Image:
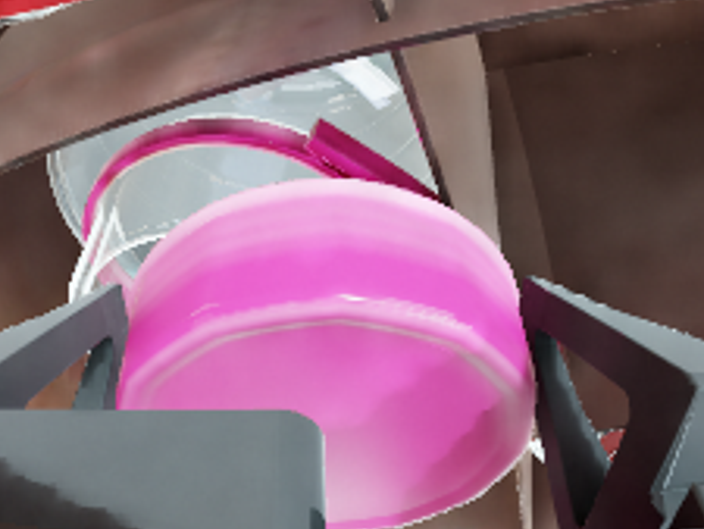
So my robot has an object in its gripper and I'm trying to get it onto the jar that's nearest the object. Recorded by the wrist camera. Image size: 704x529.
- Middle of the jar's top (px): [218, 338]
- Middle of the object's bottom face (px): [324, 338]
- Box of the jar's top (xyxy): [69, 228, 374, 415]
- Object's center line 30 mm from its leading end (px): [325, 428]
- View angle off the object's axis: 49 degrees
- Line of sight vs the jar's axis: 55 degrees
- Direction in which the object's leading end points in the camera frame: [-0.01, -0.77, 0.64]
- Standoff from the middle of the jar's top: 11 mm
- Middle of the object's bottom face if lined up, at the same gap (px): [212, 368]
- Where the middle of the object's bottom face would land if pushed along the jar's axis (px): [326, 306]
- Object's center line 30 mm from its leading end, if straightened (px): [316, 433]
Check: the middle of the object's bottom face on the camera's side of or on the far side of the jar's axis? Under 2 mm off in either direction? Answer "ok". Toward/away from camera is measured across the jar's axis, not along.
Camera's side
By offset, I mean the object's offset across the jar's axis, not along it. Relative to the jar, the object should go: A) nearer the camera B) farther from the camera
B
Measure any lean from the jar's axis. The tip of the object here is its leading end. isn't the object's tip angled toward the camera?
no
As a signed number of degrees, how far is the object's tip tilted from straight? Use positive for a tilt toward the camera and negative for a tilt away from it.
-5°
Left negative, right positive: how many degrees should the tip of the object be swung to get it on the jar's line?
4°
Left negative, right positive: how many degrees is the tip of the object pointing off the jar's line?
-4°
